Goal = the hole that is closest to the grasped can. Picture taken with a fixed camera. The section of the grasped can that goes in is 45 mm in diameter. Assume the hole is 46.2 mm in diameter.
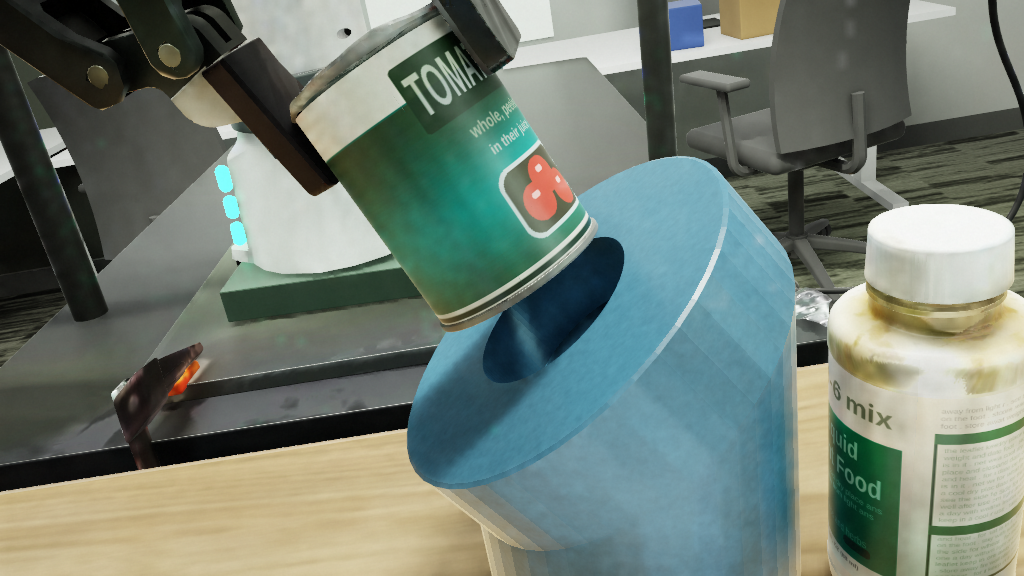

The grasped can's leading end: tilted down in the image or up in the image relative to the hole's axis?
down
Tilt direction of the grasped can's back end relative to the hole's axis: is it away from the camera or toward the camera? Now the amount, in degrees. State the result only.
9° away
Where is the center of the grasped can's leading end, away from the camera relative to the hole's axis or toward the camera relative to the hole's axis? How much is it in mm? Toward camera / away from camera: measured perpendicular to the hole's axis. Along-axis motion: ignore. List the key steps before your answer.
Leading end at (519, 276), hole at (550, 307)
Gap along the axis ≈ 11.2 mm
Pushed straight in, it lands at (550, 305)
Its miss has a component of 1.2 px away from the camera
Scale that way ≈ 1.64 px/mm
Offset = 1.2 / 1.64 = 0.7 mm
=> 0.7 mm away
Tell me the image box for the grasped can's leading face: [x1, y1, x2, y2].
[443, 222, 598, 333]
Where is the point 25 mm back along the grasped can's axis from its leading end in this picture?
(460, 190)
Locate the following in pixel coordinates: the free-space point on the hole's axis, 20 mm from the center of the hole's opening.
(494, 254)
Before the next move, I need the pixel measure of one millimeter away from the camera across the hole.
1.6
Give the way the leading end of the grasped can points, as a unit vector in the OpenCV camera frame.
[0.56, 0.80, 0.21]
